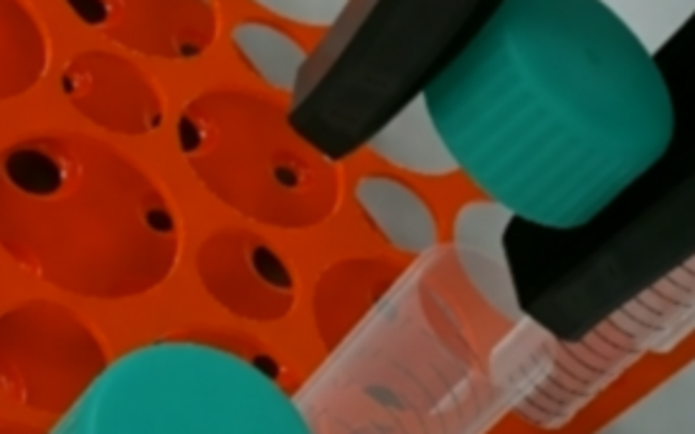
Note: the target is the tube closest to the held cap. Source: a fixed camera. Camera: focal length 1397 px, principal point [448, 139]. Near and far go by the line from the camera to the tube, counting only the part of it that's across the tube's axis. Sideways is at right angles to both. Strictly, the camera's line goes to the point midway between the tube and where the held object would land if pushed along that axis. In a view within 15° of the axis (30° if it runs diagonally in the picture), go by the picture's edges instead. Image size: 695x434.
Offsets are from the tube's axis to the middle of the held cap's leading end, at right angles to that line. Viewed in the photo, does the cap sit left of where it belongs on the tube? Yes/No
Yes

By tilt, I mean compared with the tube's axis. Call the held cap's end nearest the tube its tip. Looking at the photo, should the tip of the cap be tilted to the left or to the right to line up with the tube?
To the right.

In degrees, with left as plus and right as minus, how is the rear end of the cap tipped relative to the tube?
-6°

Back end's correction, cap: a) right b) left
b
